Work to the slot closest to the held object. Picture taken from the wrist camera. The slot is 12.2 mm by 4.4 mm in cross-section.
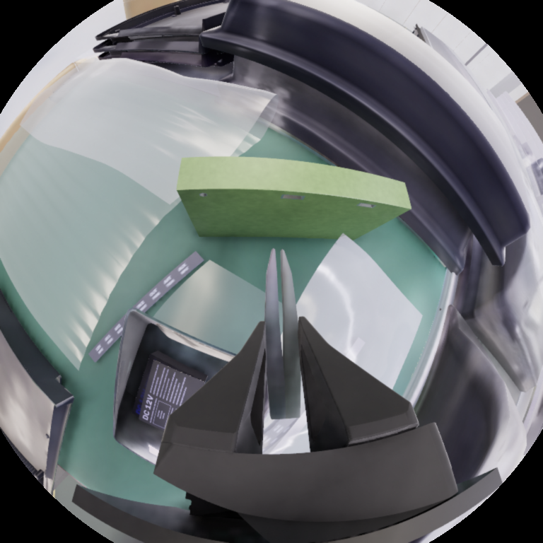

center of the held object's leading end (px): (277, 248)
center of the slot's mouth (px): (292, 197)
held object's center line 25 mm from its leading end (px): (279, 291)
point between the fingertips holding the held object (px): (281, 327)
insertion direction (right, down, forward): [-0.03, -0.99, 0.14]
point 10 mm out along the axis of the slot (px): (293, 211)
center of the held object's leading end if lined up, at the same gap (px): (296, 248)
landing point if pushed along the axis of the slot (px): (275, 196)
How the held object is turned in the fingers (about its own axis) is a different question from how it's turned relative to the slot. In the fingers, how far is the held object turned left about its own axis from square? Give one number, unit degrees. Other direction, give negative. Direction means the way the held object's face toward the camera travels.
-12
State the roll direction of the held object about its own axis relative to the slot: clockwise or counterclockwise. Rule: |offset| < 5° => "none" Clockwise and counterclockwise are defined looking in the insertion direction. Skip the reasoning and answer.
none
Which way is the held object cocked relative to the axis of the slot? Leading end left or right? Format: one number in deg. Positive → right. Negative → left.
-1
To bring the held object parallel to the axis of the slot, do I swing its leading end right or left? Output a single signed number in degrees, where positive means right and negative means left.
1
